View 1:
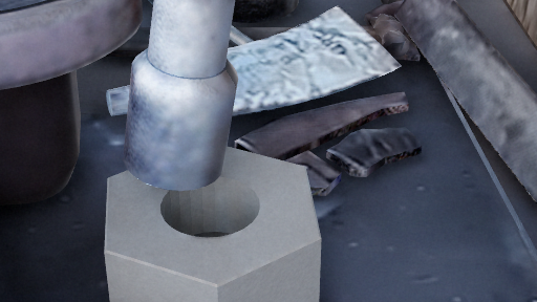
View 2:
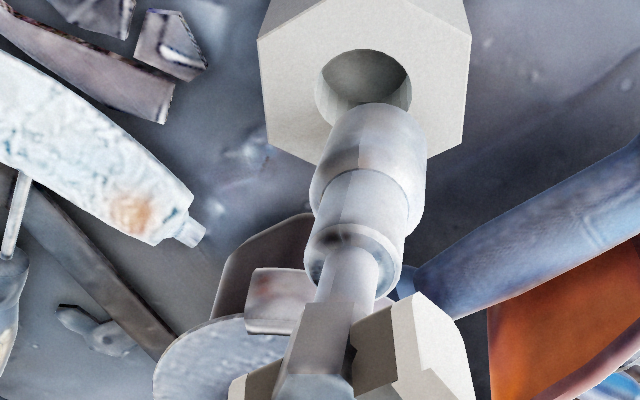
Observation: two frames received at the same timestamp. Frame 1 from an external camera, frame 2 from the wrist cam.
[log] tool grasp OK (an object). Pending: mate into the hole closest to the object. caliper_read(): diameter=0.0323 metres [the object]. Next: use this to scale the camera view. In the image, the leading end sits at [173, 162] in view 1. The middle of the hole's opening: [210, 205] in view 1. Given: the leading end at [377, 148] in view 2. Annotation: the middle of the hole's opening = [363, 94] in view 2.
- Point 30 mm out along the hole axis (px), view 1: [207, 130]
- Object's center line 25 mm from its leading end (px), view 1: [181, 96]
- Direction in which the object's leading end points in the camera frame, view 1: [-0.16, 0.83, 0.54]
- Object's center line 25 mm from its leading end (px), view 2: [369, 185]
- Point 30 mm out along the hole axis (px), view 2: [360, 142]
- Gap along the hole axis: 17.8 mm
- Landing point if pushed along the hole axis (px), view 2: [377, 120]
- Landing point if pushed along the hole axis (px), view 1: [175, 206]
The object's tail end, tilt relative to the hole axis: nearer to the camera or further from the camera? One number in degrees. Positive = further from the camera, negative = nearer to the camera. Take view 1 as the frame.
1
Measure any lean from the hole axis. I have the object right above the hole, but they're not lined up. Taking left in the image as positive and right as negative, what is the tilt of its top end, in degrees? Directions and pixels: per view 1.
-9°
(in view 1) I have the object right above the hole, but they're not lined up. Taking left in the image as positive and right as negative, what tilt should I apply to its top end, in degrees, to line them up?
9°
